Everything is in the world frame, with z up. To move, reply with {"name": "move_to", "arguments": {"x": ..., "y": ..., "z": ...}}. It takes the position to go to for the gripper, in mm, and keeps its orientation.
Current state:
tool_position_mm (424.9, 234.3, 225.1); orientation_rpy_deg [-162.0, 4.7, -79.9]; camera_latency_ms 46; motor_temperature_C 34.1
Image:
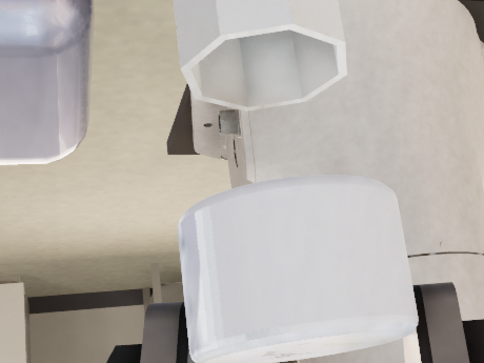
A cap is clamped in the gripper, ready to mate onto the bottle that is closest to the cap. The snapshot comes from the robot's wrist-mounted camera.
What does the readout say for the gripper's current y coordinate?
234.3 mm
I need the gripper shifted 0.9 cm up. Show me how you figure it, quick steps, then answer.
Now at (424.9, 234.3, 225.1)
Move by (0.0, 0.0, 9.0)
x: 424.9 + 0.0 = 424.9
y: 234.3 + 0.0 = 234.3
z: 225.1 + 9.0 = 234.1
=> {"name": "move_to", "arguments": {"x": 424.9, "y": 234.3, "z": 234.1}}
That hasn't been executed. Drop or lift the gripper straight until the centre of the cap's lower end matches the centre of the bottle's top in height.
{"name": "move_to", "arguments": {"x": 424.9, "y": 234.3, "z": 202.0}}
